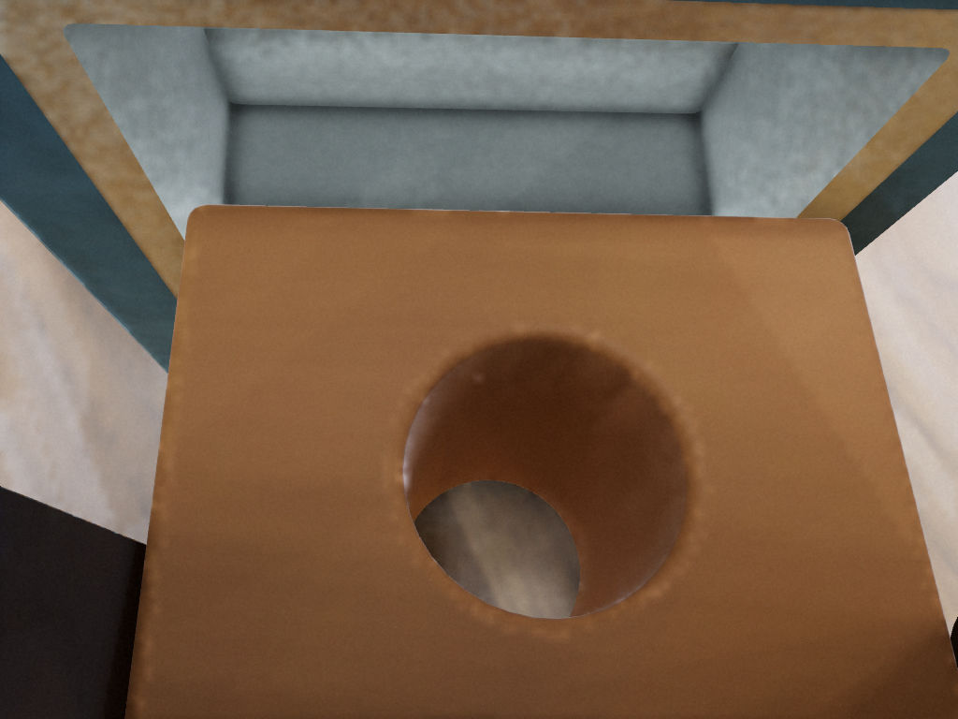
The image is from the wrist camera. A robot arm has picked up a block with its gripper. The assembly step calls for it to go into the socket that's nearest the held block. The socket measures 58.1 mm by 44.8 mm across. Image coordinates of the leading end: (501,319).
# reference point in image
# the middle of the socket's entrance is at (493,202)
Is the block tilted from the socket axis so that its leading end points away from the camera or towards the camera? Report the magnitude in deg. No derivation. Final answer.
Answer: away, 7 deg
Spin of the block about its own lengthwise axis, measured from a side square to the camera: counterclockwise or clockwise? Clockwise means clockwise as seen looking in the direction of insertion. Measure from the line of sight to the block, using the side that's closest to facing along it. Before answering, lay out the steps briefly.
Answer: Across its leading end, its midline runs from (232,316) to (755,322)
Square to the camera, that would run from (241,333) to (767,305)
So it's rolled about 8° clockwise
Final answer: clockwise
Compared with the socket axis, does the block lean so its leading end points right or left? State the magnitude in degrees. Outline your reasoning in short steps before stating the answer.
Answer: Leading end at (501,319)
30 mm back along its center line: (517,631)
If it were straight, that would be at (514,633)
The difference has a component of 3.3 px right
At about 11.36 px/mm, that's 3.3 / 11.36 = 0.3 mm
Its back end leans asin(0.3 / 30) = 1° that way, so its leading end points left
Final answer: left, 1 deg
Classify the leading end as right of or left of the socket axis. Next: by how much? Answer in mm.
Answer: right, 0.3 mm
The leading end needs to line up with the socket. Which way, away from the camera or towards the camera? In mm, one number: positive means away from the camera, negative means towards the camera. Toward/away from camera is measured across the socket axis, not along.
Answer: -11.9
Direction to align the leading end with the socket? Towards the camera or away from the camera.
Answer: towards
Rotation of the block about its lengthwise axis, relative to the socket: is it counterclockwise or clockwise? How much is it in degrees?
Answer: clockwise, 1 deg
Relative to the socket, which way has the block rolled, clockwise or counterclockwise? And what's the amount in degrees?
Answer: clockwise, 1 deg
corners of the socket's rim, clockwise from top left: (56,22), (957,48), (721,296), (216,294)
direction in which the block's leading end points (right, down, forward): [-0.03, -0.91, 0.41]
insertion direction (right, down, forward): [-0.03, -0.95, 0.30]
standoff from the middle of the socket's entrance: 6.8 mm
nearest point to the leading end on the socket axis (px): (496,272)
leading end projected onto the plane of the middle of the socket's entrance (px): (499,257)
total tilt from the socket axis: 7 deg
